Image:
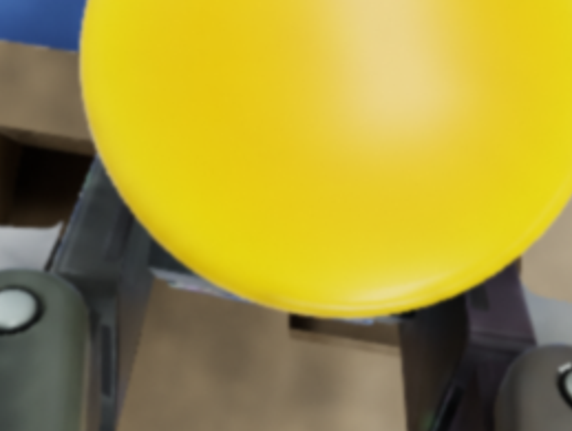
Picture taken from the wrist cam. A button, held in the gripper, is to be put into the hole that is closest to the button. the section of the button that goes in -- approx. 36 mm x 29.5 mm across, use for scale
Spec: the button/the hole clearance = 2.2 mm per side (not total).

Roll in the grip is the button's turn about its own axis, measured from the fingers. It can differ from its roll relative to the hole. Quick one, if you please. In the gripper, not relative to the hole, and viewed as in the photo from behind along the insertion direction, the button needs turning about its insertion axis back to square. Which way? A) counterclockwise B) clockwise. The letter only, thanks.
A
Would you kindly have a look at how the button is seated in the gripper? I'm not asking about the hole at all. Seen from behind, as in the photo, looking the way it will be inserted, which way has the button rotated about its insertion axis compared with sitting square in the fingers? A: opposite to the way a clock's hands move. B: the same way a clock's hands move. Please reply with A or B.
B
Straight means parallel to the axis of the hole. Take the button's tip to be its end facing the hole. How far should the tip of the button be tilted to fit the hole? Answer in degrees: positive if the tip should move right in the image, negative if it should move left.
+3°
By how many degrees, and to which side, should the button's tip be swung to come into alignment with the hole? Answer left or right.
3 degrees, right
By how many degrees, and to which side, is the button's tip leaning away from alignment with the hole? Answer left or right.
3 degrees, left
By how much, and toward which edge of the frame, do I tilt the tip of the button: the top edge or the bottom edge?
6° toward the top edge
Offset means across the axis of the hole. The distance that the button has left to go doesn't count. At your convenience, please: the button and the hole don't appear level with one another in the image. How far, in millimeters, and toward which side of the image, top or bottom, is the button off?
Toward the top, 6.0 mm
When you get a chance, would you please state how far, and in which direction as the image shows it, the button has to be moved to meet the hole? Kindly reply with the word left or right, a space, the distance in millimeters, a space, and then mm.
right 21.4 mm
